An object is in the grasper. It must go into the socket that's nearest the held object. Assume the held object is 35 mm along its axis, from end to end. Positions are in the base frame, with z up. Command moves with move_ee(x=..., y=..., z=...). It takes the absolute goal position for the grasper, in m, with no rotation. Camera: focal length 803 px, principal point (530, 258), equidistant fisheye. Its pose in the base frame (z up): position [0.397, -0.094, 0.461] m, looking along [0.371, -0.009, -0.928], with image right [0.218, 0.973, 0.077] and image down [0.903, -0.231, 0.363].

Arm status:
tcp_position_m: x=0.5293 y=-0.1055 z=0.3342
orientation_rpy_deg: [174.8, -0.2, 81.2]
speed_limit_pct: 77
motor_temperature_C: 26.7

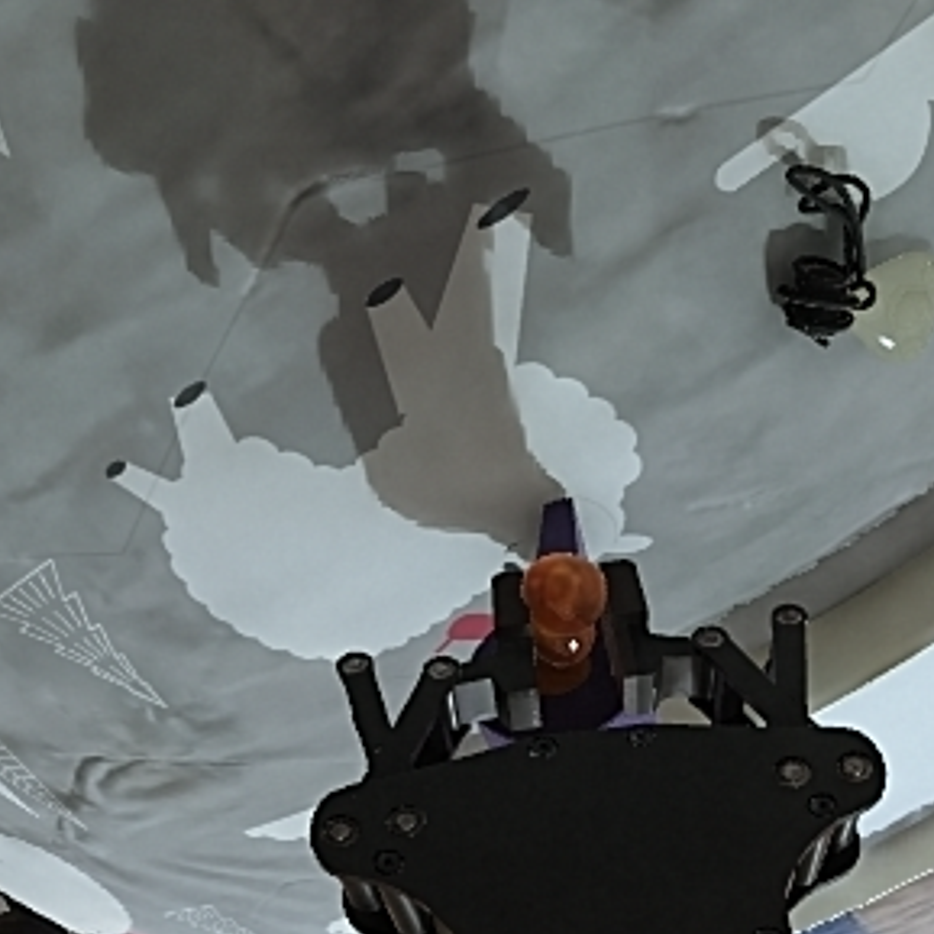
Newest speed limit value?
77%
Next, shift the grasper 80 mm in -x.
move_ee(x=0.4493, y=-0.1055, z=0.3342)
